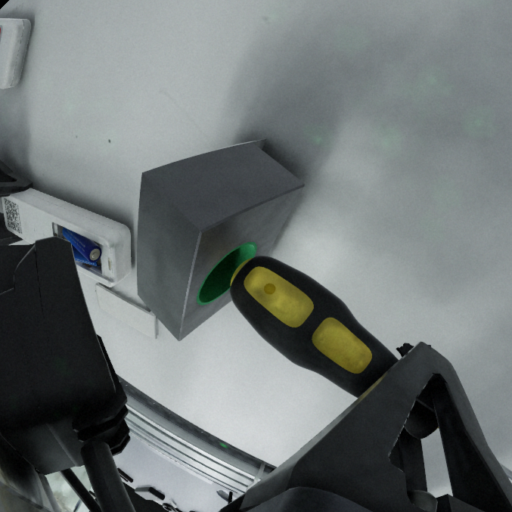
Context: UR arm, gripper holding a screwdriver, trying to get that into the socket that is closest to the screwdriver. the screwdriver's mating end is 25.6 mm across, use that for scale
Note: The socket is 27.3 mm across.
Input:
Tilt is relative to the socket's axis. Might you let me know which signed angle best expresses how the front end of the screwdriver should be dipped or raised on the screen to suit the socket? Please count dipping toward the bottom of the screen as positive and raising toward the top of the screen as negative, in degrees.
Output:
-5°

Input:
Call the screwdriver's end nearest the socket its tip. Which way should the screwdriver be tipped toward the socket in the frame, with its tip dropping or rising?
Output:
rising

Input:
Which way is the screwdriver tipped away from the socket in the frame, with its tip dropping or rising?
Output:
dropping

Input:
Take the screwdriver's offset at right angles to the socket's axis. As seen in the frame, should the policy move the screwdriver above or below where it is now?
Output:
Below

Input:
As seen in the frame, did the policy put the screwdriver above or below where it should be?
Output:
Above

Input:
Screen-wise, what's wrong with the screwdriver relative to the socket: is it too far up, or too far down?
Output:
It's too far up on the screen.

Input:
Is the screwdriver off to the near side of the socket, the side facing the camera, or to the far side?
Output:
near

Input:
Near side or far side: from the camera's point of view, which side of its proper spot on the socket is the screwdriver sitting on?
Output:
Near side
